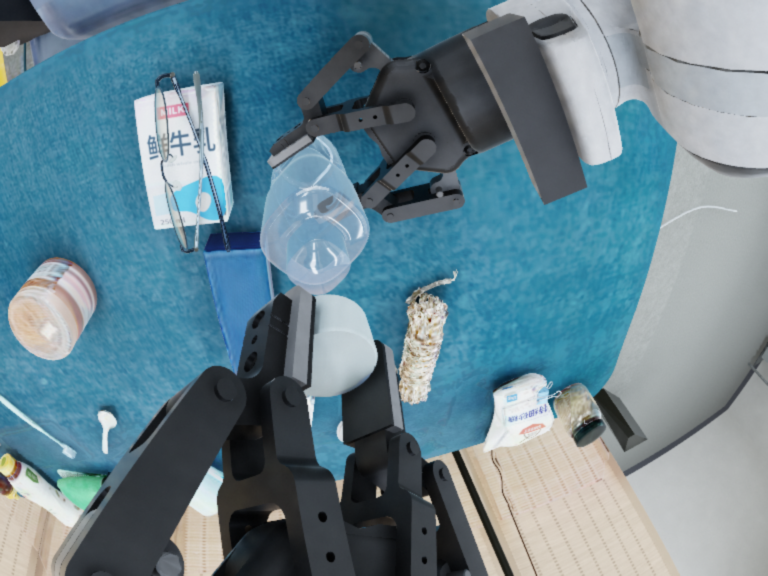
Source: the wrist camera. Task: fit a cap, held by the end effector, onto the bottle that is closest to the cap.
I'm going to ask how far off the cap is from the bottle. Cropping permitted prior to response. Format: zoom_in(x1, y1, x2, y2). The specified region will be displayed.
zoom_in(200, 190, 420, 410)
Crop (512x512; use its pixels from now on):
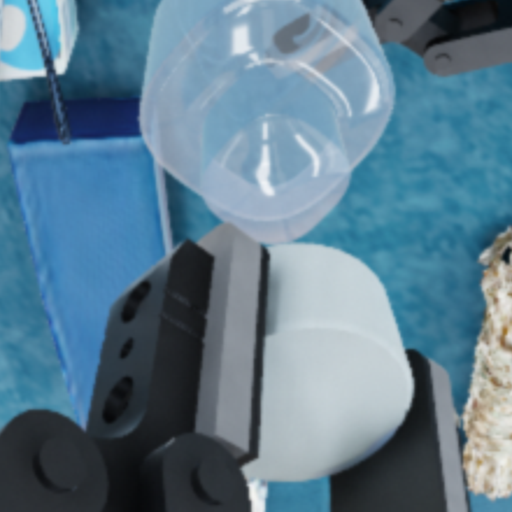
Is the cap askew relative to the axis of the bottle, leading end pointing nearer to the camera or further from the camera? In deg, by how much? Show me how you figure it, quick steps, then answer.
Leading end at (288, 329)
10 mm back along its center line: (295, 372)
If it were straight, that would be at (294, 372)
The difference has a component of 0.6 px further from the camera
At about 4.72 px/mm, that's 0.6 / 4.72 = 0.1 mm
Its back end leans asin(0.1 / 10) = 1° that way, so its leading end points nearer to the camera
Final answer: 1 deg nearer
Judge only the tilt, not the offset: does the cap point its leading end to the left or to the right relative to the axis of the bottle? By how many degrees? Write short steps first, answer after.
Leading end at (288, 329)
10 mm back along its center line: (295, 372)
If it were straight, that would be at (294, 372)
The difference has a component of 1.0 px to the right
At about 6.5 px/mm, that's 1.0 / 6.5 = 0.2 mm
Its back end leans asin(0.2 / 10) = 1° that way, so its leading end points to the left
Final answer: 1 deg left
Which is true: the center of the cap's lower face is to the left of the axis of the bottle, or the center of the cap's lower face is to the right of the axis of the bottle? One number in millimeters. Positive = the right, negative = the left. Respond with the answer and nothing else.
-1.8
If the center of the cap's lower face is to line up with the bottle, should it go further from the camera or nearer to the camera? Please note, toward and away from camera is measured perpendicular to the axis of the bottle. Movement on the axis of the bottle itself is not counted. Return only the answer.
nearer
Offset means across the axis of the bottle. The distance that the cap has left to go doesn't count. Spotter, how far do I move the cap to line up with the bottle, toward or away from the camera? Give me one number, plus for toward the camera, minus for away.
+7.5 mm
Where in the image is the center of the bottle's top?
(276, 182)
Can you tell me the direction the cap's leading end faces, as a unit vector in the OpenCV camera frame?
[-0.24, -0.57, 0.79]
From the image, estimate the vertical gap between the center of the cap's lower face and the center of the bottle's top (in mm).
33.4
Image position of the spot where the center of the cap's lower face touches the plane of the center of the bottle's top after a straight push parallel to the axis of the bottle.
(271, 217)
